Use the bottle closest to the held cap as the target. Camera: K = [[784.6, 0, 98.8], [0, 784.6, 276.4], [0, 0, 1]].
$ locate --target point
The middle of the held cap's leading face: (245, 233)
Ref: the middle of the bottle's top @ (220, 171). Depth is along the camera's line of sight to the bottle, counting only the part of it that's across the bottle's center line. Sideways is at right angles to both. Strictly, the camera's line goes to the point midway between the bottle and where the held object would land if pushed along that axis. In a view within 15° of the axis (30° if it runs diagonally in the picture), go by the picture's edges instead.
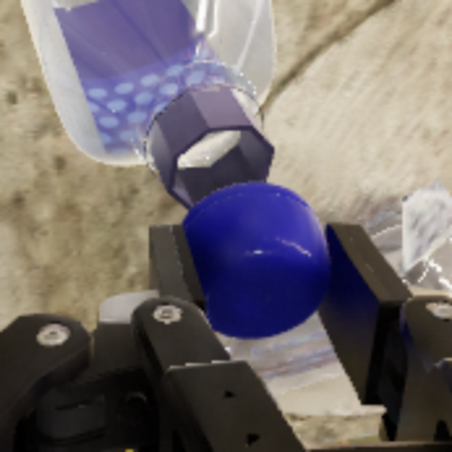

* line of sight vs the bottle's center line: 43°
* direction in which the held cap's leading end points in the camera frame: [-0.01, -0.71, 0.71]
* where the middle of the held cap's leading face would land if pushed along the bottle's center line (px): (222, 188)
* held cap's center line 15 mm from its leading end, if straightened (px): (269, 280)
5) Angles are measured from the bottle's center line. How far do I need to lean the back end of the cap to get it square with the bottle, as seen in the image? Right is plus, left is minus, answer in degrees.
10°
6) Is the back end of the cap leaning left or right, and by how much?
Left, 10°
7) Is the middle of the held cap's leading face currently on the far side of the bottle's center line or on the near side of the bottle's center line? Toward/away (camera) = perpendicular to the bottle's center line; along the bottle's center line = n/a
far side
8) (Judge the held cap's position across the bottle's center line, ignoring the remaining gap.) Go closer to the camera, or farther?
Closer.
